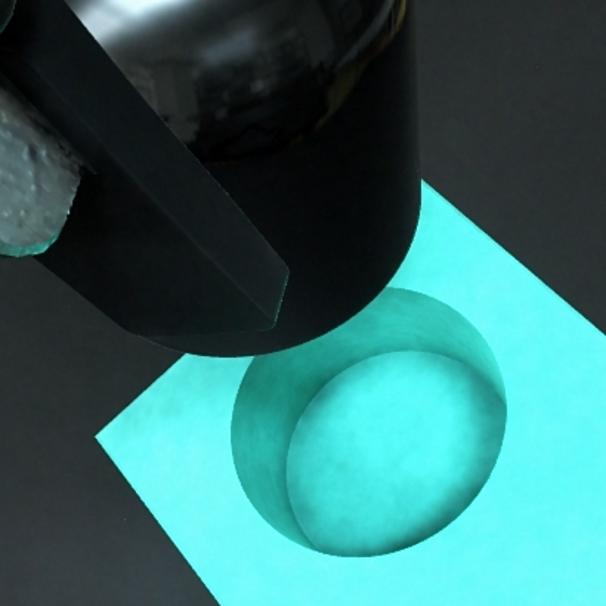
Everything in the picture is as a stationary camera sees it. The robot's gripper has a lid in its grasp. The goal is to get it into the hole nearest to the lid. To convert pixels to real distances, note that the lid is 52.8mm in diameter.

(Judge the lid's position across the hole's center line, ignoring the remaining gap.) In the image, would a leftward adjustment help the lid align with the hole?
No
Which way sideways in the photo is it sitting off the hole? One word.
left
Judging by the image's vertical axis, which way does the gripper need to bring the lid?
Down
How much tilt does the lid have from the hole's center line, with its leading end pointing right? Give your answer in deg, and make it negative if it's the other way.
-11
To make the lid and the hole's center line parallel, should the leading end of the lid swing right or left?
Right
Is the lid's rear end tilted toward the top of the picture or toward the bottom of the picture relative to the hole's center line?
Up
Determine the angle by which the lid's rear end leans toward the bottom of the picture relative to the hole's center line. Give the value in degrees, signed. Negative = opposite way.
-3
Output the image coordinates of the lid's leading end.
[243, 199]
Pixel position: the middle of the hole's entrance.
[363, 416]
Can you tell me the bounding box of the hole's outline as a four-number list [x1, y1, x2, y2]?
[231, 286, 506, 557]
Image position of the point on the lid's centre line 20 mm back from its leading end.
[207, 92]
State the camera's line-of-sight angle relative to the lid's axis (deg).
40
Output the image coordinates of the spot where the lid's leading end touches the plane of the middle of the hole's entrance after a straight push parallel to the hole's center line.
[325, 318]
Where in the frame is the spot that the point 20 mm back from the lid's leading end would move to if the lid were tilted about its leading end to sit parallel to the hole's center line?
[178, 102]
